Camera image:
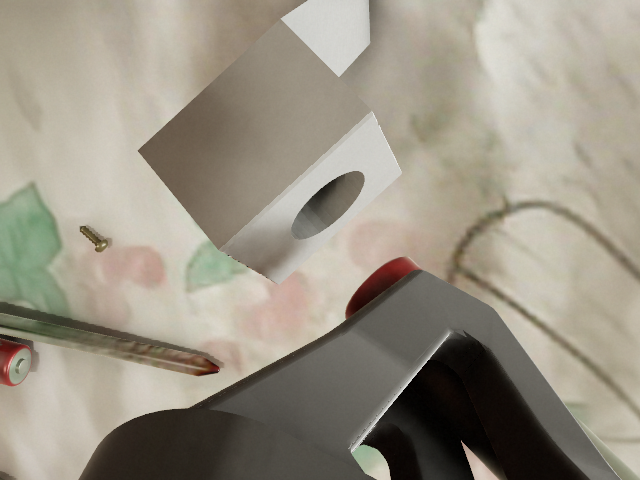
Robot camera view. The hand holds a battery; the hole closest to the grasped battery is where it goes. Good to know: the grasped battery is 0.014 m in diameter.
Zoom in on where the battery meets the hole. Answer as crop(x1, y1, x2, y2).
crop(210, 110, 470, 370)
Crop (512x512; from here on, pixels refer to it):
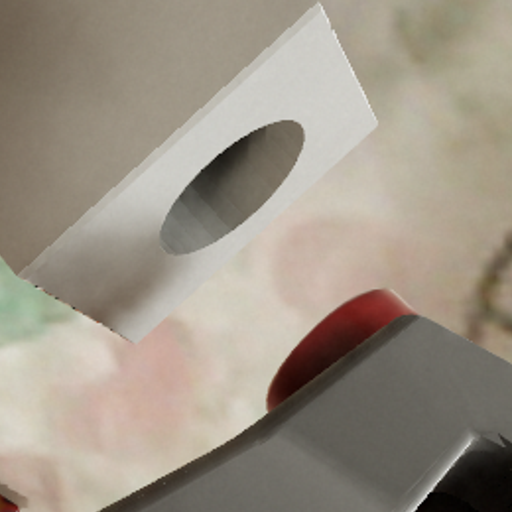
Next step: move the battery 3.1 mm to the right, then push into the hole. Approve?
Not yet. Swing the battery's tail end 3° to the left, pivoting on its leading end. Then make that move, and push it straight in.
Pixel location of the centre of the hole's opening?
(233, 189)
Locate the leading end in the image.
(315, 337)
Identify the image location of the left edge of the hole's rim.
(163, 251)
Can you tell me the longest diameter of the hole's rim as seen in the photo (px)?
186 px
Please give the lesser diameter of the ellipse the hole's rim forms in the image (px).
68 px
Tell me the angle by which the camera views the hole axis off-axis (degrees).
69°
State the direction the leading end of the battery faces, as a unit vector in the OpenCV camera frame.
[-0.66, -0.66, 0.36]
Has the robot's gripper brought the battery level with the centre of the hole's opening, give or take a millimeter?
no
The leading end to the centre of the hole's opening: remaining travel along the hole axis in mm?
14.2 mm
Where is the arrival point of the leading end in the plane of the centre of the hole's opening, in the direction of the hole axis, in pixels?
(206, 214)
